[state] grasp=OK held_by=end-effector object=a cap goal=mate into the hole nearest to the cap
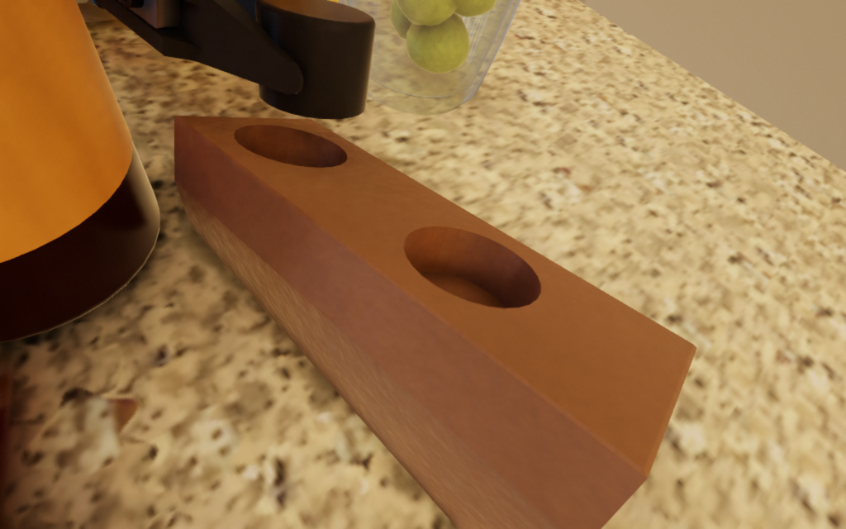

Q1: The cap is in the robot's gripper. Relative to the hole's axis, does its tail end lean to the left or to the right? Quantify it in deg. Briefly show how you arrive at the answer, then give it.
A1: Leading end at [313, 98]
20 mm back along its center line: [317, 23]
If it were straight, that would be at [325, 24]
The difference has a component of 8.2 px to the left
At about 3.89 px/mm, that's 8.2 / 3.89 = 2.1 mm
Its tail end leans asin(2.1 / 20) = 6° that way, so its leading end points to the right
Answer: 6 deg left
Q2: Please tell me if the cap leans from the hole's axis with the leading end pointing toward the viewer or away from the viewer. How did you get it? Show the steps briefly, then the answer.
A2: If it were straight, the cap would be seen about 77° from end-on
It's seen about 71° from end-on
Its tail end leans 77 - 71 = 6° toward the viewer, so its leading end points away from the viewer
Answer: Away
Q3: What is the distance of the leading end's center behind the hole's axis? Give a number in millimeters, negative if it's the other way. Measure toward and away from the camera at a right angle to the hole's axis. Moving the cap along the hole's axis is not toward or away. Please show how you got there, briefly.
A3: Leading end at [313, 98], hole at [293, 144]
Gap along the axis ≈ 14.1 mm
Pushed straight in, it lands at [306, 144]
Its miss has a component of 3.7 px away from the viewer
Scale that way ≈ 1.04 px/mm
Offset = 3.7 / 1.04 = 3.6 mm
Answer: 3.6
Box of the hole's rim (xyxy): [234, 124, 347, 167]
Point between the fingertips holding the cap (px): [340, 71]
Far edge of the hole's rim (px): [296, 129]
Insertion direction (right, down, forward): [-0.28, 0.83, 0.49]
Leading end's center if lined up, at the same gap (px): [299, 97]
